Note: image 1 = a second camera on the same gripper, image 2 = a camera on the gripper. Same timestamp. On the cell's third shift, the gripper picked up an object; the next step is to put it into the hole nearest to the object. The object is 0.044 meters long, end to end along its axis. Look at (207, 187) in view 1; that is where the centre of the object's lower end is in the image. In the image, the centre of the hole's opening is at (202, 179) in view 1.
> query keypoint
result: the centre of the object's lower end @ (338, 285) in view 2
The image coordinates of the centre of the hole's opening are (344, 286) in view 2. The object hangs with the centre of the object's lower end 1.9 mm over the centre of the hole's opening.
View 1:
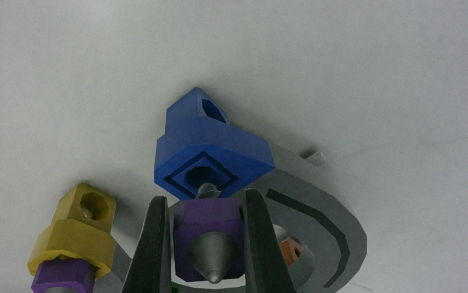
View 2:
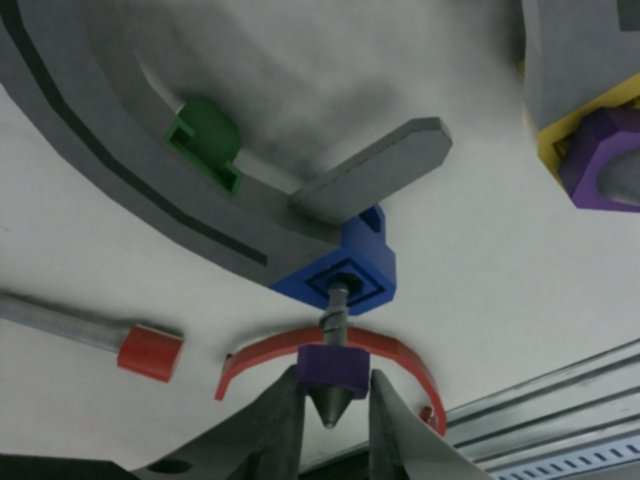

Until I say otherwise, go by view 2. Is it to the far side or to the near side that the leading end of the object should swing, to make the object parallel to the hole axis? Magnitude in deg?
Far side, 17 deg
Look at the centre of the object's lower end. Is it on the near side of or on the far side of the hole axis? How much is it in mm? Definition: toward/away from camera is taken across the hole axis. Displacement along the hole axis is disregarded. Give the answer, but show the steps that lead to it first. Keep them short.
View 2: leading end at (338, 285), hole at (344, 286)
View 1: leading end at (207, 187), hole at (202, 179)
Let g be the gap along the axis, d the offset away from view 2's camera, and s the offset to the right in view 2
s ≈ -1.9 mm
In view 2 it looks -0.2 mm out along the axis: 0.76 g + 0.65 d + 0.01 s = -0.2
In view 1 it looks 3.1 mm out along the axis: 0.73 g - 0.68 d - 0.03 s = 3.1
Solving: g = 1.9 mm, d = -2.5 mm
Answer: Near side, 2.5 mm
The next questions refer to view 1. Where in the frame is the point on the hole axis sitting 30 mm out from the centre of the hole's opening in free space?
(206, 252)
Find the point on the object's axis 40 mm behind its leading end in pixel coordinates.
(214, 268)
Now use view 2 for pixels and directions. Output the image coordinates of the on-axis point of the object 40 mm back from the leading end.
(330, 413)
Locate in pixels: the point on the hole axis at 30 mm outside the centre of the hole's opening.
(338, 365)
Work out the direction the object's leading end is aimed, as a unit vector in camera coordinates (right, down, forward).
[0.08, -0.87, 0.48]
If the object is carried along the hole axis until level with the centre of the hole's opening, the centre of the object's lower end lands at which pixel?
(339, 280)
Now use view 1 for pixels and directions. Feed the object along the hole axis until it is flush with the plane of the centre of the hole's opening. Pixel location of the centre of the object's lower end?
(207, 183)
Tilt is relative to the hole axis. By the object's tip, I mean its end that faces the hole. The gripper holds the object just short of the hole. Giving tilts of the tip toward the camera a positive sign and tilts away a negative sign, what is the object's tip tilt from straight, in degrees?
-17°
